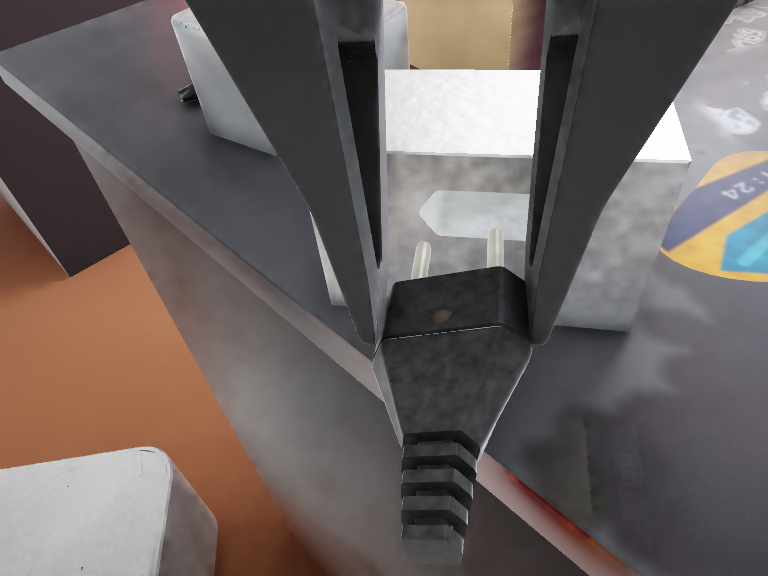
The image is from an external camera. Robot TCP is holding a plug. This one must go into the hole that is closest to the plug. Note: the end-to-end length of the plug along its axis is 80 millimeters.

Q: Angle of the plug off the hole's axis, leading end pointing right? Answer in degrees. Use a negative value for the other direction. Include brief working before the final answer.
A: Leading end at (459, 237)
50 mm back along its center line: (445, 394)
If it were straight, that would be at (433, 401)
The difference has a component of 11.2 px right
At about 5.09 px/mm, that's 11.2 / 5.09 = 2.2 mm
Its back end leans asin(2.2 / 50) = 3° that way, so its leading end points left
=> -3
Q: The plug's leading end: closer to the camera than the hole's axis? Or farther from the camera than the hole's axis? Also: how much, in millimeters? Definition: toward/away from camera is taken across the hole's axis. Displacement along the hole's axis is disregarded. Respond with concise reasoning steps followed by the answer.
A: Leading end at (459, 237), hole at (486, 216)
Gap along the axis ≈ 3.8 mm
Pushed straight in, it lands at (460, 228)
Its miss has a component of 14.9 px farther from the camera
Scale that way ≈ 2.98 px/mm
Offset = 14.9 / 2.98 = 5.0 mm
=> farther, 5.0 mm
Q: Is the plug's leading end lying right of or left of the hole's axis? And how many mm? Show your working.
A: Leading end at (459, 237), hole at (486, 216)
Gap along the axis ≈ 3.8 mm
Pushed straight in, it lands at (460, 228)
Its miss has a component of 23.7 px left
Scale that way ≈ 3.87 px/mm
Offset = 23.7 / 3.87 = 6.1 mm
=> left, 6.1 mm
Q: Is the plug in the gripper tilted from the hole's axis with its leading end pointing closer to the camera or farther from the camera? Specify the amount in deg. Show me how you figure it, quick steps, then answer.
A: If it were straight, the plug would be seen about 41° from end-on
It's seen about 38° from end-on
Its back end leans 41 - 38 = 3° closer to the camera, so its leading end points farther from the camera
=> farther, 3°
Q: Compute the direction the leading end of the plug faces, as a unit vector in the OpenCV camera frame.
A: [0.15, -0.68, 0.72]
